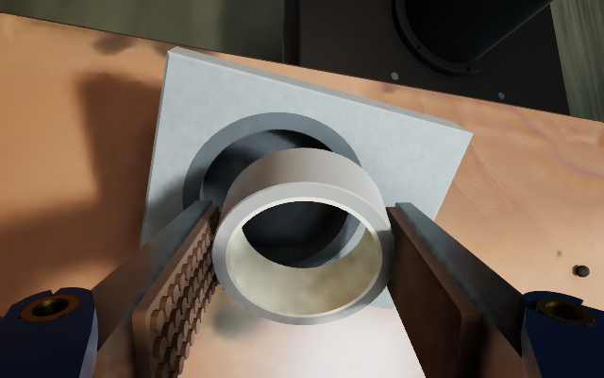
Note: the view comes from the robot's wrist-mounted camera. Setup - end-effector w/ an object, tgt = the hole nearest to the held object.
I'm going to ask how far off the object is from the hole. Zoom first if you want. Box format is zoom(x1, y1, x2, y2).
zoom(80, 0, 450, 370)
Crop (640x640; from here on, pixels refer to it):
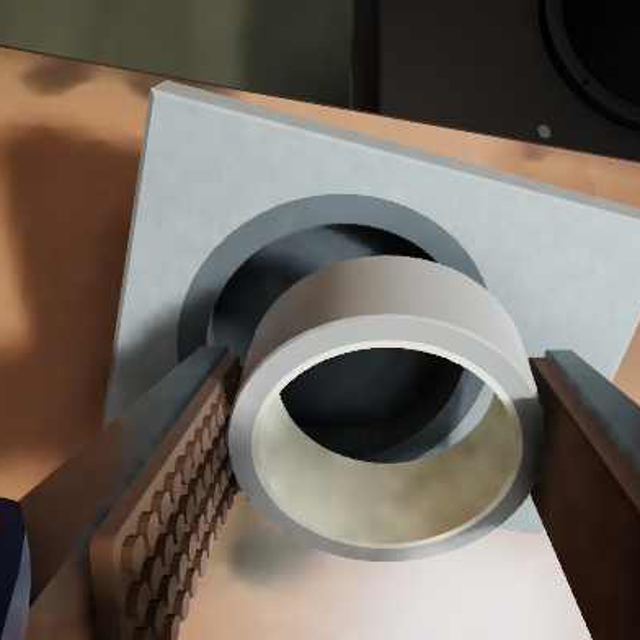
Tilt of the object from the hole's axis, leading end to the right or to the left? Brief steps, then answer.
Leading end at [386, 380]
10 mm back along its center line: [386, 418]
If it were straight, that would be at [395, 411]
The difference has a component of 9.6 px to the left
At about 6.54 px/mm, that's 9.6 / 6.54 = 1.5 mm
Its rear end leans asin(1.5 / 10) = 9° that way, so its leading end points to the right
Answer: right
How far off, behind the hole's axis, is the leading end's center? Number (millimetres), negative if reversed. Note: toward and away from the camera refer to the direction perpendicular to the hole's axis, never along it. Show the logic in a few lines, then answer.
Leading end at [386, 380], hole at [340, 350]
Gap along the axis ≈ 11.0 mm
Pushed straight in, it lands at [378, 351]
Its miss has a component of 8.7 px away from the viewer
Scale that way ≈ 4.97 px/mm
Offset = 8.7 / 4.97 = 1.8 mm
Answer: 1.8
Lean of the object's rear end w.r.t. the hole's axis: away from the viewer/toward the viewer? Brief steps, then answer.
If it were straight, the object would be seen about 30° from end-on
It's seen about 35° from end-on
Its rear end leans 35 - 30 = 5° away from the viewer, so its leading end points toward the viewer
Answer: away
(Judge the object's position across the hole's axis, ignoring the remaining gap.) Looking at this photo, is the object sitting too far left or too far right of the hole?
It's sitting too far right.
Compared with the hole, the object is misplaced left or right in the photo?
Right
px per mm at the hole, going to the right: 5.6
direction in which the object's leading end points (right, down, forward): [0.00, -0.51, 0.86]
